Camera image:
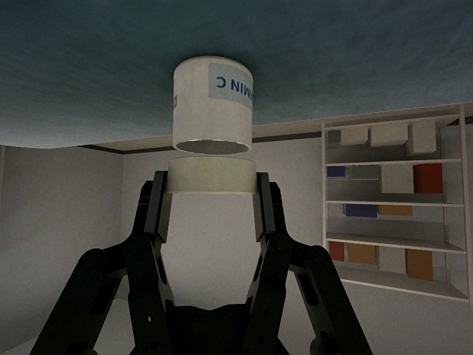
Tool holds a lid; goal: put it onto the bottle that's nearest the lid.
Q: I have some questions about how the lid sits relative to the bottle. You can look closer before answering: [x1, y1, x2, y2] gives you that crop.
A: [140, 100, 280, 240]
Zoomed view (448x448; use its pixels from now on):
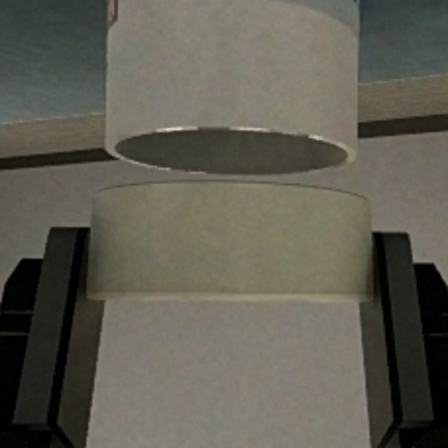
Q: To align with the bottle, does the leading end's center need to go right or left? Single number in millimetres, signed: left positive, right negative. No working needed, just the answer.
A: +0.4
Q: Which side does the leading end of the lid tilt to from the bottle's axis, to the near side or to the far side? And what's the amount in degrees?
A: 0 degrees
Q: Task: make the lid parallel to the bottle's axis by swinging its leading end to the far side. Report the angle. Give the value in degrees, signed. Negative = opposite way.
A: 0
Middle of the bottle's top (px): [233, 155]
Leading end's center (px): [234, 201]
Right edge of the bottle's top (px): [356, 159]
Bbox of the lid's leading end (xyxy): [93, 179, 371, 216]
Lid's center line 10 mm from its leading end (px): [233, 253]
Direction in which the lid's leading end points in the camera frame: [0.01, -1.00, 0.06]
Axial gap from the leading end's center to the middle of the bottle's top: 9.1 mm
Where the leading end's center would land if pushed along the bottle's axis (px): [235, 155]
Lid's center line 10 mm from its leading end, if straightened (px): [233, 253]
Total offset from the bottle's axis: 0.5 mm
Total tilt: 0 degrees
